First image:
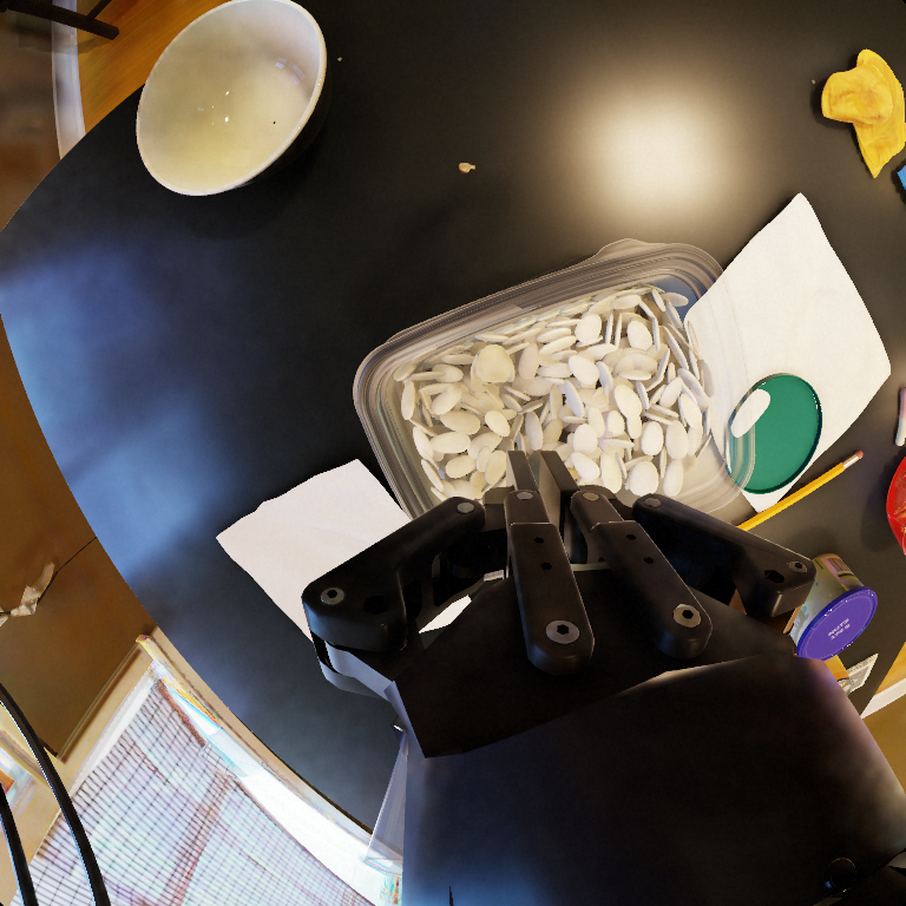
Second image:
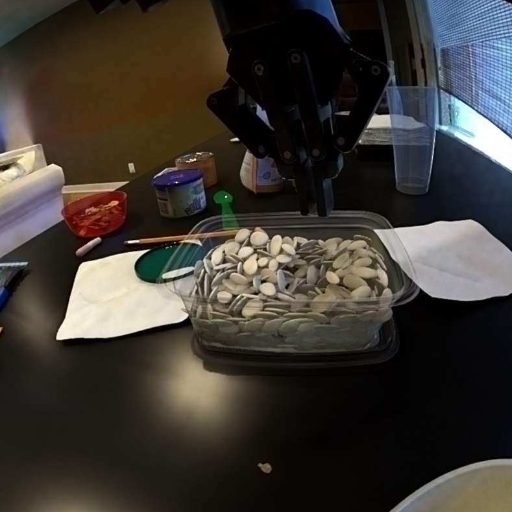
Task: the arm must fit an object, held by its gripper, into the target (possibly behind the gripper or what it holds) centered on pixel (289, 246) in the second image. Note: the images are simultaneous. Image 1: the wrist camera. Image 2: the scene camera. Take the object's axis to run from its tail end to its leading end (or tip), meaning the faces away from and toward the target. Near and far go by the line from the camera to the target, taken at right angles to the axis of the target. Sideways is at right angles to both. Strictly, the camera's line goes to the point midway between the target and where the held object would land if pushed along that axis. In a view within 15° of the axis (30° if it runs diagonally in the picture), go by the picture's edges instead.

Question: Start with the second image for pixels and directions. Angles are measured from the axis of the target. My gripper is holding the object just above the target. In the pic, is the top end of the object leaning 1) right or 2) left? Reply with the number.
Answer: 2
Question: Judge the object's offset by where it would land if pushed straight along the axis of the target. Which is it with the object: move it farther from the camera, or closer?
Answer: Move it farther from the camera, 5.2 mm.
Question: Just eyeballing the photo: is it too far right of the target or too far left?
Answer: It's too far right.
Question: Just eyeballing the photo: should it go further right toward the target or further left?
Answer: It should go further left.
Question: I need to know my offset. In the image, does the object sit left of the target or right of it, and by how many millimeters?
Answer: Right of it, 20.1 mm
